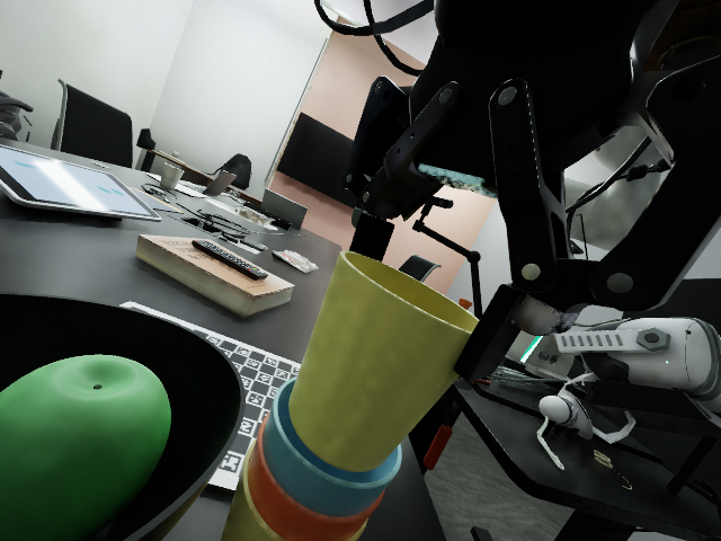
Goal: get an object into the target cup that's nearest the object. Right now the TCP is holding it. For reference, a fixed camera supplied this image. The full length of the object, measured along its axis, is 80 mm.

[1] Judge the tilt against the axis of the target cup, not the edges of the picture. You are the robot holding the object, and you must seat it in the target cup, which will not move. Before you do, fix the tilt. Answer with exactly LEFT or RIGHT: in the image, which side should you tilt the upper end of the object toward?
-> LEFT
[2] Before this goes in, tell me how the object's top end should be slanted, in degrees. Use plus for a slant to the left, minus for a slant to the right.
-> +2°
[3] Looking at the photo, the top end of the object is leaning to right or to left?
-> right
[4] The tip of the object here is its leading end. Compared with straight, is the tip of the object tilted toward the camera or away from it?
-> The tip is tilted 2° away from the camera.
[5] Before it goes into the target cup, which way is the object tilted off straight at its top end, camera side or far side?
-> Camera side
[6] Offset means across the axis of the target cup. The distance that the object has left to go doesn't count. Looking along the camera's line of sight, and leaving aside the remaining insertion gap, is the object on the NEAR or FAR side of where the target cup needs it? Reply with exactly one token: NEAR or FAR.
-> NEAR
